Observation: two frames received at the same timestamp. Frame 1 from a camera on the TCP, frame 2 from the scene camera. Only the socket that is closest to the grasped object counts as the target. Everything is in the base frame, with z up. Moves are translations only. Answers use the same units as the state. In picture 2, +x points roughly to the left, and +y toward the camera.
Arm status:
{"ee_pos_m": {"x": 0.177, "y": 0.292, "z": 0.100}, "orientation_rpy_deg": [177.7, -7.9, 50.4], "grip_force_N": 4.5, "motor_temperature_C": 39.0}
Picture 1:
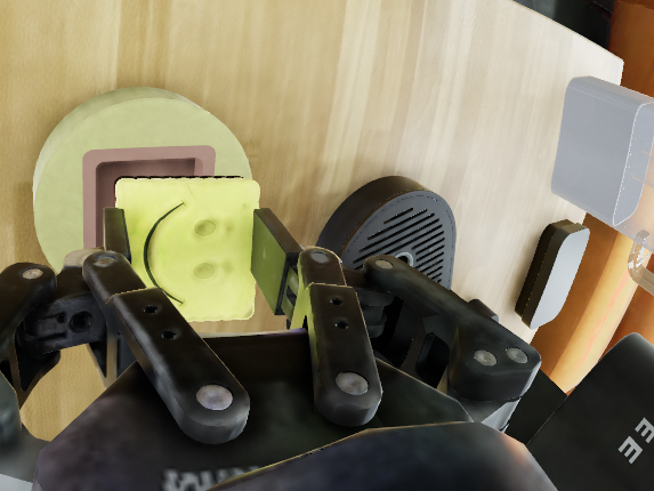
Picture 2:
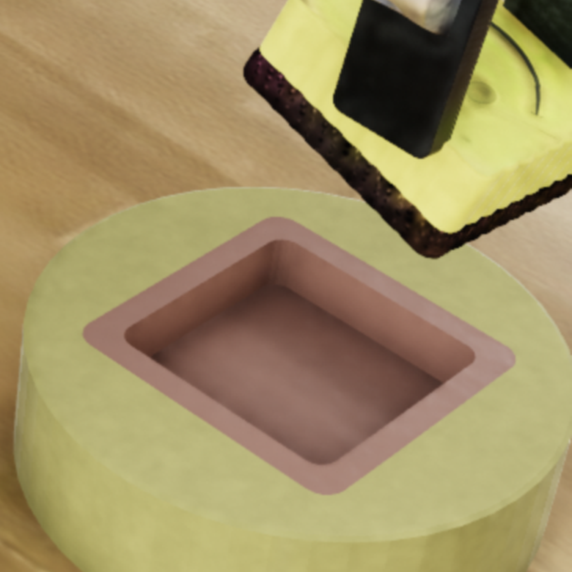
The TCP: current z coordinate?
0.100
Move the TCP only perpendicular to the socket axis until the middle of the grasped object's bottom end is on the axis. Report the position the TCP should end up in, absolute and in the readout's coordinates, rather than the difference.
{"x": 0.189, "y": 0.285, "z": 0.100}
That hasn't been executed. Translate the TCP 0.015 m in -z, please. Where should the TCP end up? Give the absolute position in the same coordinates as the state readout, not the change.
{"x": 0.177, "y": 0.292, "z": 0.085}
